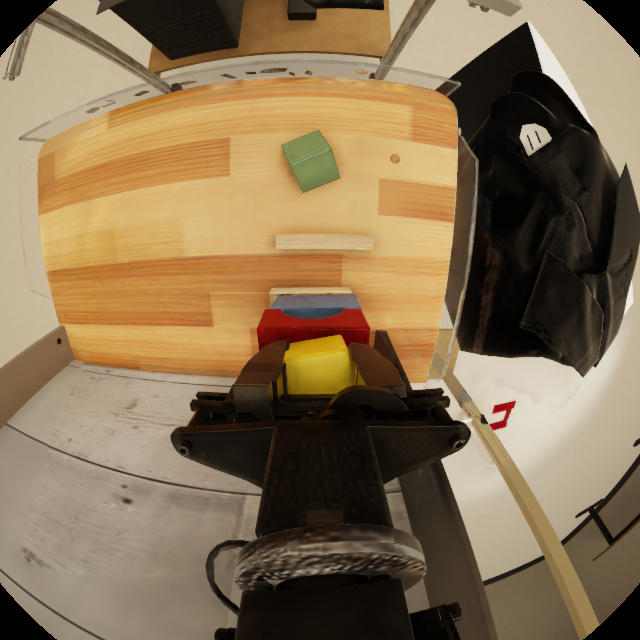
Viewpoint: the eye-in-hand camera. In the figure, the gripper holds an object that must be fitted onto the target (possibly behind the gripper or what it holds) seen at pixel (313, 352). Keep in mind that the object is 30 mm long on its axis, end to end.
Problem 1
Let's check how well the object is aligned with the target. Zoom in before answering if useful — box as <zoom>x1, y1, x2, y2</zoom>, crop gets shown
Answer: <zoom>210, 280, 420, 490</zoom>
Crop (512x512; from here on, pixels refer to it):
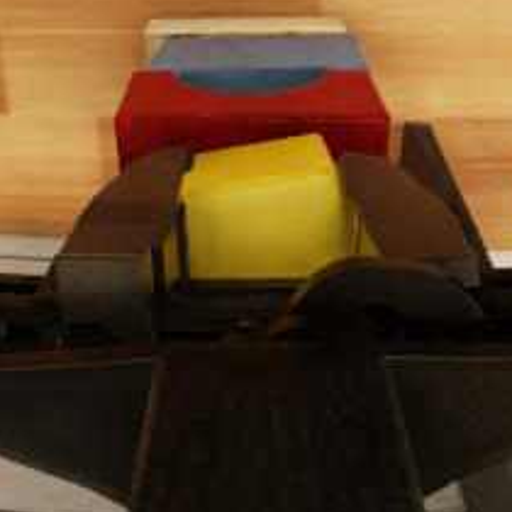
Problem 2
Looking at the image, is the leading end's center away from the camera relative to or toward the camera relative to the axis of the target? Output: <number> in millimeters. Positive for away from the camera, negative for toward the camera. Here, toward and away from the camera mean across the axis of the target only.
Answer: 4
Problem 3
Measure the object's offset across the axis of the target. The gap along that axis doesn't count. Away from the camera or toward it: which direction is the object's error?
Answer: Away from the camera.
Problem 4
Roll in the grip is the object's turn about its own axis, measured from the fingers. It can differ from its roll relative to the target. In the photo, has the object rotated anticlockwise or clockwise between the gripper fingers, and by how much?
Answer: It has rotated 9.2° anticlockwise between the fingers.
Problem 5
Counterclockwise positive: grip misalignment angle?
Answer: +9.2°
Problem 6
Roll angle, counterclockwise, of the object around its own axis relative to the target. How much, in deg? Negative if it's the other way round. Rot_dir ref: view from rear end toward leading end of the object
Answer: 9.4
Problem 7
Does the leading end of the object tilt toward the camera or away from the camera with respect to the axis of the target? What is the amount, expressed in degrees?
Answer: Away, 14.9°
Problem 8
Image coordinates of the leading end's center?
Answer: [265, 207]
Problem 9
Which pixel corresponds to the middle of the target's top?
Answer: [253, 176]
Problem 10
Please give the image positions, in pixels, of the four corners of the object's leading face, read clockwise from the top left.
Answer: [187, 154], [320, 131], [340, 258], [213, 279]
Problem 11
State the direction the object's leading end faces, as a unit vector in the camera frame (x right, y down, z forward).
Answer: [-0.02, -0.13, 0.99]
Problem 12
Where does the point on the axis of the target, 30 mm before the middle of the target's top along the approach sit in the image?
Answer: [254, 254]
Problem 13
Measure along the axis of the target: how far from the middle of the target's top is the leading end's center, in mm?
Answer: 7 mm
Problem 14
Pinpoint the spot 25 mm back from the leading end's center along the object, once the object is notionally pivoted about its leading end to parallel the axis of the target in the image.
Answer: [268, 277]
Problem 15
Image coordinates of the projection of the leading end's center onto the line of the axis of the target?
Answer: [253, 192]
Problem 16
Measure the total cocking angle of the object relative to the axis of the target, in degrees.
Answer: 14.9°
